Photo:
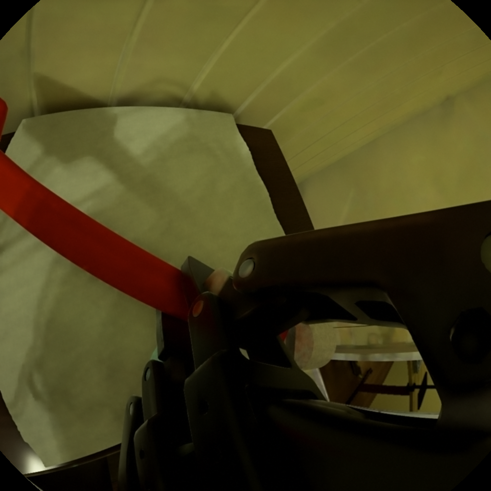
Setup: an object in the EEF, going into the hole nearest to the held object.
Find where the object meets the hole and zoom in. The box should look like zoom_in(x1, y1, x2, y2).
zoom_in(240, 300, 340, 400)
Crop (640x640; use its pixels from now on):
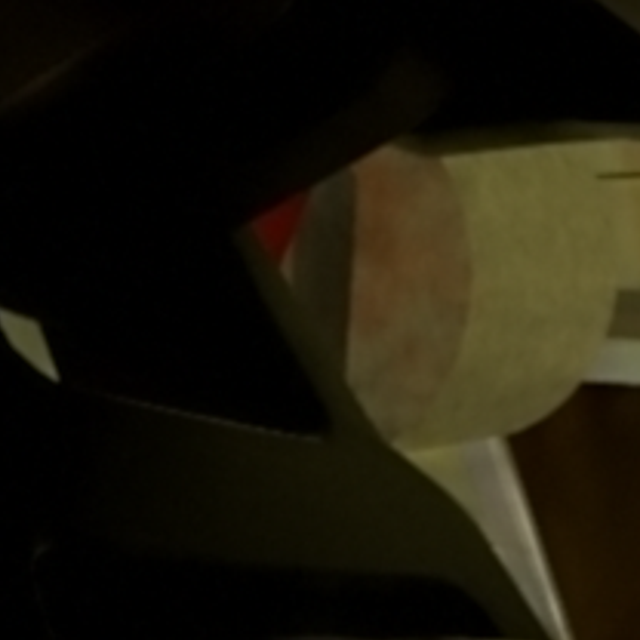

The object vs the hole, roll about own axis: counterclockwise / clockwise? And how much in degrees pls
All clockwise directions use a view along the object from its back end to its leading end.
clockwise, 14 degrees

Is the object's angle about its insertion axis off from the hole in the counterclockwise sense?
No.

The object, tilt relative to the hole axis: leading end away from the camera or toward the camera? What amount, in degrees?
away, 7 degrees

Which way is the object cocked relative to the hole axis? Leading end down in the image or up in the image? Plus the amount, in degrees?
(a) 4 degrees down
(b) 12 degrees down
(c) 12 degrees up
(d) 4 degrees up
b

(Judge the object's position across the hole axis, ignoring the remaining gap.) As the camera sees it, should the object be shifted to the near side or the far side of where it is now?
the near side

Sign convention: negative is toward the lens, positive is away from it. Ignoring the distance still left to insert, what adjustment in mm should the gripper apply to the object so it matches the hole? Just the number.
-4.3

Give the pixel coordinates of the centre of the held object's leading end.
(271, 245)

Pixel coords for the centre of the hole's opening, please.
(321, 277)

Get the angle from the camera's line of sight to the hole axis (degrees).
43 degrees

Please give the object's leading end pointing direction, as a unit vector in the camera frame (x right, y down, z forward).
[0.71, 0.49, 0.51]

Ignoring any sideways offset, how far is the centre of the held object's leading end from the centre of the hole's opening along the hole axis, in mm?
2.8 mm

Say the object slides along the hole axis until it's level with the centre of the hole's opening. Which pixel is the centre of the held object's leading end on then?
(290, 245)
